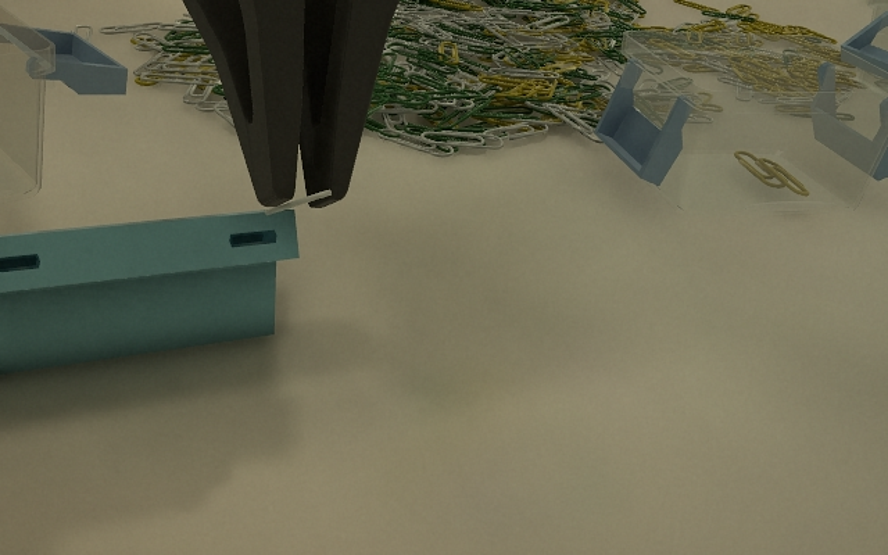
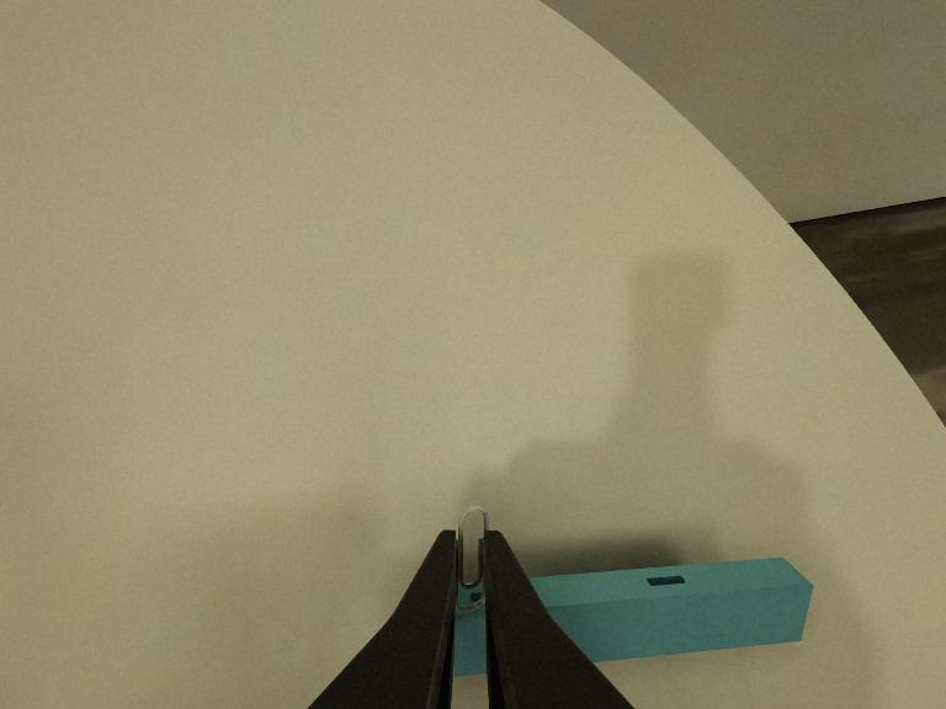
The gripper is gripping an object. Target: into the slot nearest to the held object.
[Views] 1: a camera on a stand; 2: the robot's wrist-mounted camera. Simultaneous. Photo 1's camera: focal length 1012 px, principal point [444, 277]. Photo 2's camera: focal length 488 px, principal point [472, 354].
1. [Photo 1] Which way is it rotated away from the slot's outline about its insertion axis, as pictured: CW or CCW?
CCW
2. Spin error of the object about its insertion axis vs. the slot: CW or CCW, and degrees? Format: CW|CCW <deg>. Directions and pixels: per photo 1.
CCW 12
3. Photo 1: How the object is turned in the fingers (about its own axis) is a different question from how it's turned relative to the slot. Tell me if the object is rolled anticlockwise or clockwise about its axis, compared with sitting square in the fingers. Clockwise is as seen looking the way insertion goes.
Anticlockwise
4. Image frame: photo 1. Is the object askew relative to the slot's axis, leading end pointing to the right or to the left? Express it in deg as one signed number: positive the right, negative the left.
0
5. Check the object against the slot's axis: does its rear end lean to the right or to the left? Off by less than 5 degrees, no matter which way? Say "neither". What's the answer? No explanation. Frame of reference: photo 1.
neither
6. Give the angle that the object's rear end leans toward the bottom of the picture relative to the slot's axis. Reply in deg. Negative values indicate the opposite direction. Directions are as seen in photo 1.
-5
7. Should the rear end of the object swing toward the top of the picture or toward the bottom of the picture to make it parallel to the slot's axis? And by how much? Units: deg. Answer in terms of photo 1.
5 degrees down
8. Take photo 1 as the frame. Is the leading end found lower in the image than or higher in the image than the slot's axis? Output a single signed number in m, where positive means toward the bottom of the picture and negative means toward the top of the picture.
-0.0059
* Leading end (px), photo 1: [278, 209]
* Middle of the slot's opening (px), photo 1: [253, 238]
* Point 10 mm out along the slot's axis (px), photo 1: [266, 240]
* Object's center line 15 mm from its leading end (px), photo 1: [299, 202]
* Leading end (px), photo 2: [470, 610]
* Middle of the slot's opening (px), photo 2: [490, 595]
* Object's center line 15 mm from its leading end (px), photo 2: [470, 559]
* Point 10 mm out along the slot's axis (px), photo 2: [490, 560]
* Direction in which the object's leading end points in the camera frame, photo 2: [-0.01, 0.93, 0.35]
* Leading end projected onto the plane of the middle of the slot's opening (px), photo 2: [470, 615]
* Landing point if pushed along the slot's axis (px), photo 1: [276, 209]
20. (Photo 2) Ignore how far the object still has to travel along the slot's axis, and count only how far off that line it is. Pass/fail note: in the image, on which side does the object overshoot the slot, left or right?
Left
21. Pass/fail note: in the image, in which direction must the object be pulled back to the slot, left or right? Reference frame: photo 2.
Right
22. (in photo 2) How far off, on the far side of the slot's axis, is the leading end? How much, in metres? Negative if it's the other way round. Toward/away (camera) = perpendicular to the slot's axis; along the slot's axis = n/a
-0.0061
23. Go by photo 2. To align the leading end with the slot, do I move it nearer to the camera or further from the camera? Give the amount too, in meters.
0.0061 m further
